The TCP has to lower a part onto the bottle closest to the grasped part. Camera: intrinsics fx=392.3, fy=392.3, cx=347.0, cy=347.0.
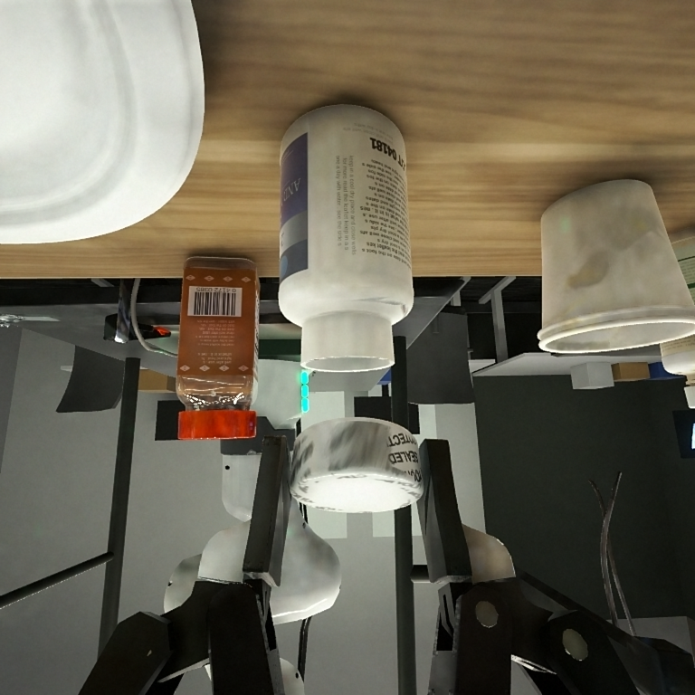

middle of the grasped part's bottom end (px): [355, 443]
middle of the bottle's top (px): [347, 365]
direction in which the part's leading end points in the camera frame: [0.01, -0.79, 0.61]

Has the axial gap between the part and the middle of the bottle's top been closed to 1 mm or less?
no
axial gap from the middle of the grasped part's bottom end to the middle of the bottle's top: 25.5 mm
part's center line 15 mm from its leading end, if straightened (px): [356, 492]
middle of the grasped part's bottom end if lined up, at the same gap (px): [349, 443]

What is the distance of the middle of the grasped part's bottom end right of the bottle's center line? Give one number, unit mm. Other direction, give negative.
+1.9

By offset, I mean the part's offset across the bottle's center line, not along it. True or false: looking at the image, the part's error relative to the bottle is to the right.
True

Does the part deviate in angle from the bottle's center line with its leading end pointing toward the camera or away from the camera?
away

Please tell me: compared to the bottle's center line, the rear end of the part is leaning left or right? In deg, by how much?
left, 1.4 degrees

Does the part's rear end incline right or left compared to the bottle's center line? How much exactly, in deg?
left, 1.4 degrees
